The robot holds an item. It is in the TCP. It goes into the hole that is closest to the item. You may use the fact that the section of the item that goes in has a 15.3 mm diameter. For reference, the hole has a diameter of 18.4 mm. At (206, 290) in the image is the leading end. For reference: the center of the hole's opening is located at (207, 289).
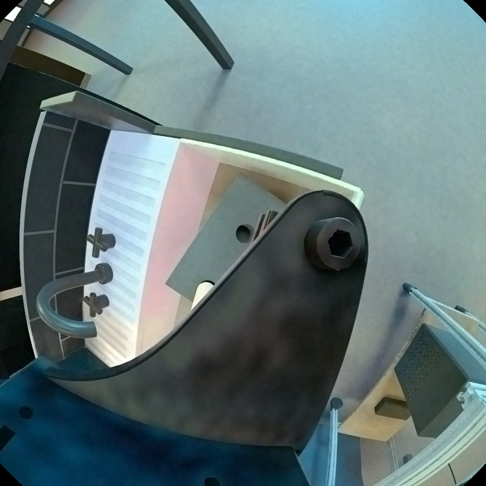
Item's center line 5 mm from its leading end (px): (205, 292)
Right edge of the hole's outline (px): (217, 289)
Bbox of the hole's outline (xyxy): [197, 280, 217, 299]
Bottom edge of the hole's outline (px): (207, 299)
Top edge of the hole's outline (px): (207, 280)
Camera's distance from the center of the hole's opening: 21.2 cm
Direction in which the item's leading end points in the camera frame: [-0.14, -0.01, 0.99]

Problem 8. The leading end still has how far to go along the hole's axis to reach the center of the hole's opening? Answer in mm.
Hard to tell when looking along the axis: about 11 to 34 mm. A look from the side would settle it.
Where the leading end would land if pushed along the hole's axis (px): (206, 285)

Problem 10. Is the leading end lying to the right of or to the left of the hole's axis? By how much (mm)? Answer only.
Left, 1 mm

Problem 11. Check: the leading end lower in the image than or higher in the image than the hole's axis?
Higher

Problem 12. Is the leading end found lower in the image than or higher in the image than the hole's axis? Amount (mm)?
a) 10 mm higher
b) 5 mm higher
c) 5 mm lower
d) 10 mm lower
b
